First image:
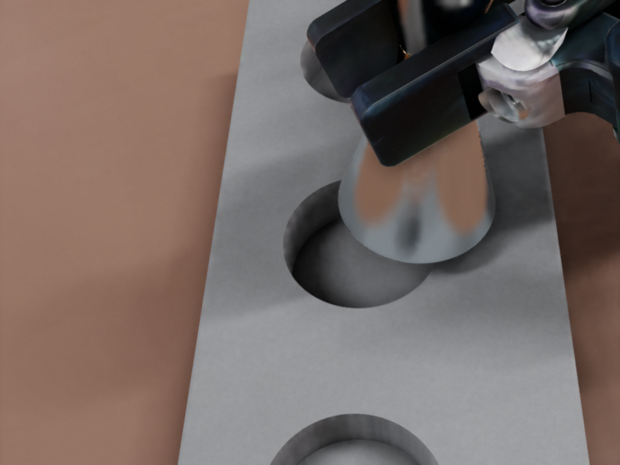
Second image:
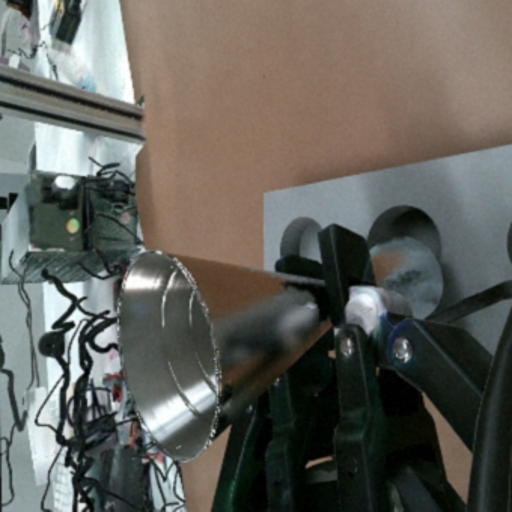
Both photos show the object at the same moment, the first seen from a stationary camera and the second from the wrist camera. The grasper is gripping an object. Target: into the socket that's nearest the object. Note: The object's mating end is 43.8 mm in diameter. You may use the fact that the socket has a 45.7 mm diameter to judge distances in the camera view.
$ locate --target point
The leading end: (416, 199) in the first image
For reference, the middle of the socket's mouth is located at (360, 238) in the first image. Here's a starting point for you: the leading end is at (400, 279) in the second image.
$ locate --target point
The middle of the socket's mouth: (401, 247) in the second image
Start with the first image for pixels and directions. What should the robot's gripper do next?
Tilt the object's back end 5 degrees to the left, pivoting on its leading end. Shift the object 16.4 mm to the left and 4.8 mm toward the viewer. Then guide it straight in.
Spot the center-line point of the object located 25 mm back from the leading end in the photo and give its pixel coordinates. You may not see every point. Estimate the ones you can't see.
(422, 138)
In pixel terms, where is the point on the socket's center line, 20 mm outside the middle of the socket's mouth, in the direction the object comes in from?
(355, 197)
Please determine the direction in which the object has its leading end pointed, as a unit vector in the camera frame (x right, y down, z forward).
[0.04, 0.58, 0.81]
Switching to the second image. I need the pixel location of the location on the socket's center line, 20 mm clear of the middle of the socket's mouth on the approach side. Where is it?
(380, 247)
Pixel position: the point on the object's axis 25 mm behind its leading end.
(374, 287)
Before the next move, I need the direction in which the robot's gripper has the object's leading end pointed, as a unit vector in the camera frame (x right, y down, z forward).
[0.60, -0.05, 0.80]
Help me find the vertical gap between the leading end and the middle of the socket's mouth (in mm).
11.0
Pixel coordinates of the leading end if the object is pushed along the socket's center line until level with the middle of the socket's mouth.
(411, 277)
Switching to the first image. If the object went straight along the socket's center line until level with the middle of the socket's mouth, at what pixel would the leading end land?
(416, 221)
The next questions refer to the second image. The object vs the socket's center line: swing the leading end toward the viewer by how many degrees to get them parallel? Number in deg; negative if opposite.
+1
